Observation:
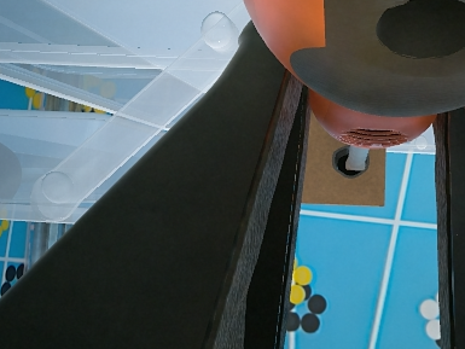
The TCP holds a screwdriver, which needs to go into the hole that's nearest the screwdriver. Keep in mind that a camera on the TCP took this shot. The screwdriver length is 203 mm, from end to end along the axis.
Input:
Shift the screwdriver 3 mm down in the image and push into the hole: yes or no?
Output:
No. That move goes the wrong way. Tilt the screwdriver's back end 5 degrees down in the image, pivoting on its leading end. Shift the screwdriver 3 mm up in the image. Then slide it straight in.
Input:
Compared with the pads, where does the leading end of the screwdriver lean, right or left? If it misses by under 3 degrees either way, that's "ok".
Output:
ok
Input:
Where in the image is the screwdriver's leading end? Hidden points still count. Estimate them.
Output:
(354, 169)
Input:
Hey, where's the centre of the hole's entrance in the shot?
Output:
(350, 160)
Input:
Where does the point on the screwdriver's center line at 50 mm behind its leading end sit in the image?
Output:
(360, 142)
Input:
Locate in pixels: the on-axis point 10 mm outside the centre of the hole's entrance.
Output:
(350, 158)
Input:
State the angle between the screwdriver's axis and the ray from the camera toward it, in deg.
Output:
8 degrees
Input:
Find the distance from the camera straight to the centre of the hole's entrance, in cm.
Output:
22.9 cm
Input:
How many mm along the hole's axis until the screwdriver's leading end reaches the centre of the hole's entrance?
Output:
Hard to tell from nearly end-on: roughly 0 to 6 mm. A look from the side would help.
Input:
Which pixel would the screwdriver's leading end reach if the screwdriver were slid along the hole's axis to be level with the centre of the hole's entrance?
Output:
(354, 169)
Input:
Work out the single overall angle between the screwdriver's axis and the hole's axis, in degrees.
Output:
6 degrees
